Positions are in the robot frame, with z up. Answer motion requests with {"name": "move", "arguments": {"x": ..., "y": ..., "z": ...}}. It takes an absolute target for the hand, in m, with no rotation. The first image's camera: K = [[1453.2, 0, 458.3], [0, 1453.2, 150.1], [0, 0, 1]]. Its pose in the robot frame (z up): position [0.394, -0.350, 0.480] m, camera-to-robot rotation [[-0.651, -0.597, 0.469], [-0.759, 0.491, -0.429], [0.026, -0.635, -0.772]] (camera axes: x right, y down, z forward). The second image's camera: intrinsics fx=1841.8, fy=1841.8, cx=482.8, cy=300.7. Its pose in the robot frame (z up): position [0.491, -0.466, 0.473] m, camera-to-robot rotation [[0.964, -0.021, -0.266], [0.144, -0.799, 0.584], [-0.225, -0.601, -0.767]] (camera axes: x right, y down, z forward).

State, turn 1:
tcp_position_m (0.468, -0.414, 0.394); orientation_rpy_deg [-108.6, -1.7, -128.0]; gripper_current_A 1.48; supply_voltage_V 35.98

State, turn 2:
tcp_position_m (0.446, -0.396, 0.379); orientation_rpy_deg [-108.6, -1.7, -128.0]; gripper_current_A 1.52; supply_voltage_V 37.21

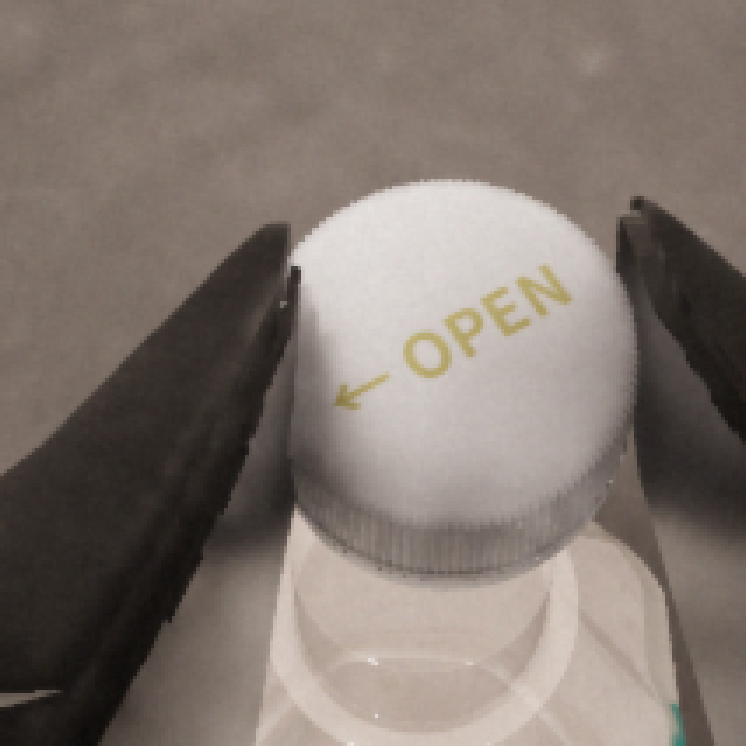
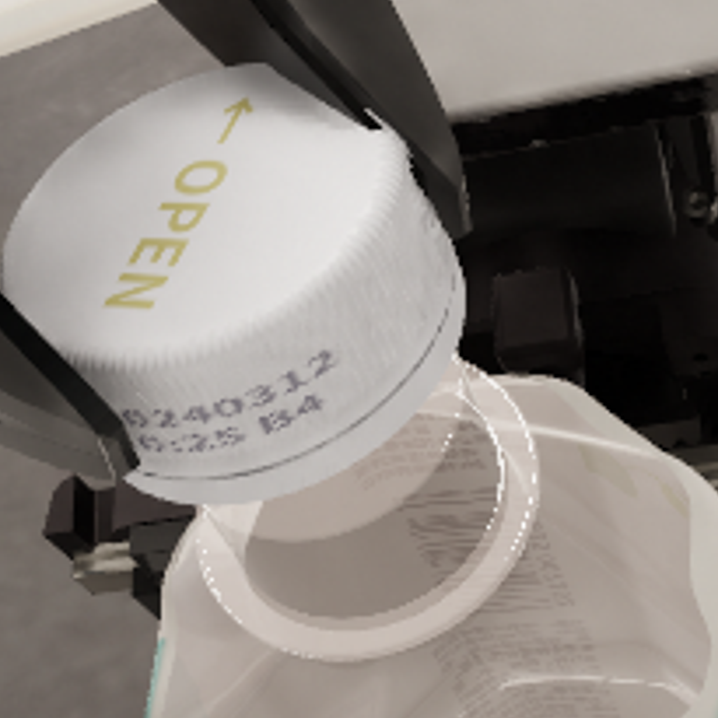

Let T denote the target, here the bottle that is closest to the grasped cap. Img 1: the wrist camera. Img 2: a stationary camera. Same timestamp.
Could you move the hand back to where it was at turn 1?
{"name": "move", "arguments": {"x": 0.468, "y": -0.414, "z": 0.394}}
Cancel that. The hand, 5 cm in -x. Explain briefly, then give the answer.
Now at (0.446, -0.396, 0.379)
Move by (-0.050, 0.000, 0.000)
x: 0.446 - 0.050 = 0.396
y: -0.396 + 0.000 = -0.396
z: 0.379 + 0.000 = 0.379
Answer: {"name": "move", "arguments": {"x": 0.396, "y": -0.396, "z": 0.379}}
